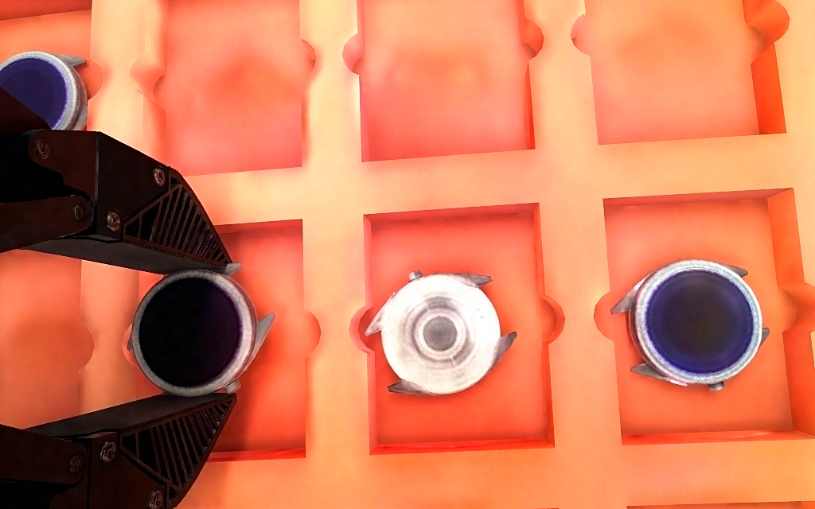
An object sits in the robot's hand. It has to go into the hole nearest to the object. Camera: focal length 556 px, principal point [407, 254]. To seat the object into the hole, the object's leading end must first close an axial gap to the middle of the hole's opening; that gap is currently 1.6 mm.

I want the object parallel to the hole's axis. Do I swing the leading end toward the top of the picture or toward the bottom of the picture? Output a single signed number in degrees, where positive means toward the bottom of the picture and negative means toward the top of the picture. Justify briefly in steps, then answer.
Leading end at [203, 331]
10 mm back along its center line: [189, 331]
If it were straight, that would be at [189, 332]
The difference has a component of 0.3 px toward the top of the picture
At about 3.08 px/mm, that's 0.3 / 3.08 = 0.1 mm
Its tail end leans asin(0.1 / 10) = 1° that way, so its leading end points toward the bottom of the picture
=> -1
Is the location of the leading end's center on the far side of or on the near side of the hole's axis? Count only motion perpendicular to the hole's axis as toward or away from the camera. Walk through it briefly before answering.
Leading end at [203, 331], hole at [220, 340]
Gap along the axis ≈ 1.6 mm
Pushed straight in, it lands at [206, 331]
Its miss has a component of 14.2 px to the far side
Scale that way ≈ 2.78 px/mm
Offset = 14.2 / 2.78 = 5.1 mm
=> Far side
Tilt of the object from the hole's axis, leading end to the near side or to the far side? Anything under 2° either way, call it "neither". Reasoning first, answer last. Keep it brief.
Leading end at [203, 331]
10 mm back along its center line: [189, 331]
If it were straight, that would be at [189, 332]
The difference has a component of 0.2 px to the near side
At about 2.93 px/mm, that's 0.2 / 2.93 = 0.1 mm
Its tail end leans asin(0.1 / 10) = 1° that way, so its leading end points to the far side
=> neither
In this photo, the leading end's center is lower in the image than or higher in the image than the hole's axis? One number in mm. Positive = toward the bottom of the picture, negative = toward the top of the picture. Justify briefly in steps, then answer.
Leading end at [203, 331], hole at [220, 340]
Gap along the axis ≈ 1.6 mm
Pushed straight in, it lands at [206, 331]
Its miss has a component of 9.8 px toward the top of the picture
Scale that way ≈ 2.91 px/mm
Offset = 9.8 / 2.91 = 3.4 mm
=> -3.4
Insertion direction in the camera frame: [0.10, 0.12, 0.99]
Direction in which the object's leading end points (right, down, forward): [0.09, 0.13, 0.99]
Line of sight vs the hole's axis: 24°
